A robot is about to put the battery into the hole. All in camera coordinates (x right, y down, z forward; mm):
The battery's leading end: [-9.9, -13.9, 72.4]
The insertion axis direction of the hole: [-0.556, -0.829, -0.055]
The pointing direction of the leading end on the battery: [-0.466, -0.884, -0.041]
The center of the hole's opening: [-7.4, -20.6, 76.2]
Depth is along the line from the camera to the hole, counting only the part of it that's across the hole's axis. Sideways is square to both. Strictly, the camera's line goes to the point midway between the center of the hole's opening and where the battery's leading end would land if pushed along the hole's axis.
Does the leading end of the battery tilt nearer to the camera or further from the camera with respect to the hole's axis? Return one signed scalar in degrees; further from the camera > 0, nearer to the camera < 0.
+1
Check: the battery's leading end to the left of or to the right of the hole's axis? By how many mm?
5.6 mm left
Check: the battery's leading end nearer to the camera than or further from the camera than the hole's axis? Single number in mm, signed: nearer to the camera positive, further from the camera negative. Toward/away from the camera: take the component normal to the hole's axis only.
+4.2
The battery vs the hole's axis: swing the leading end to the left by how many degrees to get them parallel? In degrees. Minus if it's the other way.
+6
